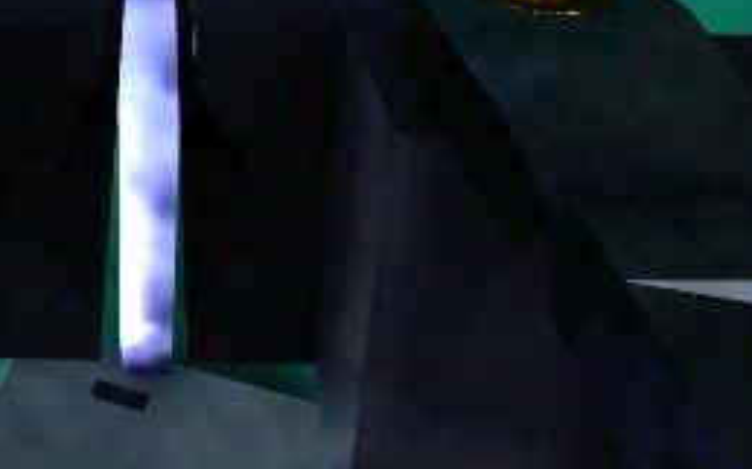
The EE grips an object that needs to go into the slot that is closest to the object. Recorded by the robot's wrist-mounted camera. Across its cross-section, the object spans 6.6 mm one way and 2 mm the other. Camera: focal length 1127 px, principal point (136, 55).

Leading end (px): (146, 369)
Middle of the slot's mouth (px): (120, 395)
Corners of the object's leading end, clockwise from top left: (122, 362), (171, 364), (171, 376), (121, 374)
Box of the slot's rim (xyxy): [90, 379, 150, 412]
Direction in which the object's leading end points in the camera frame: [0.00, 0.80, 0.59]
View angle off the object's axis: 38.0°
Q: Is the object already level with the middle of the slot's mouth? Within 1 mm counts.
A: Yes
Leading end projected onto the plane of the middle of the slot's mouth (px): (146, 372)
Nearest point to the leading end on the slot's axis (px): (120, 392)
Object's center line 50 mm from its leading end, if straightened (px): (161, 73)
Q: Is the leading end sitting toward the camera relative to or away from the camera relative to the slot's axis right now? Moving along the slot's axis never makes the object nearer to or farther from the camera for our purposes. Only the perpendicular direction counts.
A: Away
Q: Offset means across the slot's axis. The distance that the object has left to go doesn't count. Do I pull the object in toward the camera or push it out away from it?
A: Pull it in toward the camera, 4 mm.
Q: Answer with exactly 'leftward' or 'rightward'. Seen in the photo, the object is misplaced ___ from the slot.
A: rightward
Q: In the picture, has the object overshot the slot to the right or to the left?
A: It has overshot to the right.
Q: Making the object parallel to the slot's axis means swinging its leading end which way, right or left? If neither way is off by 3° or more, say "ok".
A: ok
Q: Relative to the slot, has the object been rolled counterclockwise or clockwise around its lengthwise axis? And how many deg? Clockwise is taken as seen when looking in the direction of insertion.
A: Counterclockwise, 16.1°
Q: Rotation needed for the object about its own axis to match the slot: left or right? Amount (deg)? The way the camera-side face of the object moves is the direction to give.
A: Left, 16.1°
